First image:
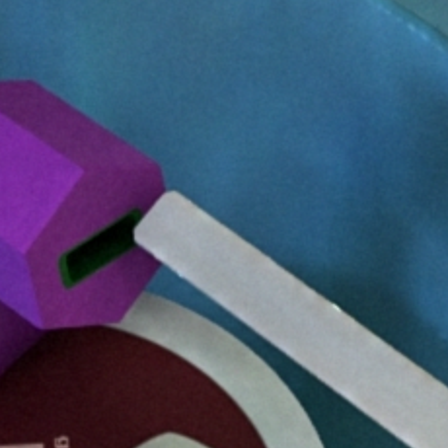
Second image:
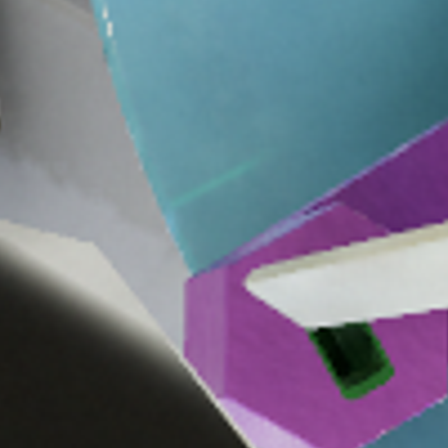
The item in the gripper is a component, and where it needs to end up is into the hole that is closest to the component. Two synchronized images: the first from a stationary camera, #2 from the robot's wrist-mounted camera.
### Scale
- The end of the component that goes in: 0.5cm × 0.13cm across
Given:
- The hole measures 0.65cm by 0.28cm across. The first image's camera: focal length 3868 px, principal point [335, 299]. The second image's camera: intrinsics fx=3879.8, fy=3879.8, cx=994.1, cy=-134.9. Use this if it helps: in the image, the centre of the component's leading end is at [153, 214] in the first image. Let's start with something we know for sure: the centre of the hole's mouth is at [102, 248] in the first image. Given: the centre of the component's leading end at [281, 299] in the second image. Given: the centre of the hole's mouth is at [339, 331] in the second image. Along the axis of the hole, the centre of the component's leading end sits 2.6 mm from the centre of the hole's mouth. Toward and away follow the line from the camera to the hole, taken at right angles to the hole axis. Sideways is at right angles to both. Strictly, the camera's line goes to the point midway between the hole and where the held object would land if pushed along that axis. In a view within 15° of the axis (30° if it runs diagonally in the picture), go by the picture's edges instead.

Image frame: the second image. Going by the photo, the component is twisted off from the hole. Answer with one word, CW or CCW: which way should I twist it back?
CW

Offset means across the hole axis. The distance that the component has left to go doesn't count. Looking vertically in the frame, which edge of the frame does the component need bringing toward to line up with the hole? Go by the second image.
The bottom edge

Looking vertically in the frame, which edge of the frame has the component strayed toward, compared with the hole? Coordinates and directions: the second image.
The top edge

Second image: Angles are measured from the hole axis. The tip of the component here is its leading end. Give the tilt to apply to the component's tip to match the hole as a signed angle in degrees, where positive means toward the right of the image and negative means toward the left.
+2.0°

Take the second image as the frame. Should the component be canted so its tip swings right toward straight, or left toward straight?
Right

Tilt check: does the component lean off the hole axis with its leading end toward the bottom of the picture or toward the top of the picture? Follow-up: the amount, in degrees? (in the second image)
0.8 deg up
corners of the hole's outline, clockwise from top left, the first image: [64, 255], [133, 212], [139, 241], [71, 284]
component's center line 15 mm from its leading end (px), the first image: [277, 308]
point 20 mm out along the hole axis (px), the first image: [271, 366]
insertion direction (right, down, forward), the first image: [-0.64, -0.43, 0.63]
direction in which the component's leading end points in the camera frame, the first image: [-0.62, -0.46, 0.63]
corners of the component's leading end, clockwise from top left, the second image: [252, 266], [322, 313], [310, 331], [240, 285]
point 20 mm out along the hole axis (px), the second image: [409, 315]
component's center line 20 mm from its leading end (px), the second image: [359, 286]
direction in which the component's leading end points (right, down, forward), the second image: [-0.38, 0.14, 0.92]
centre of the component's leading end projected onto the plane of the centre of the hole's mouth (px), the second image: [273, 301]
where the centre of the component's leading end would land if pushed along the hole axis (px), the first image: [132, 200]
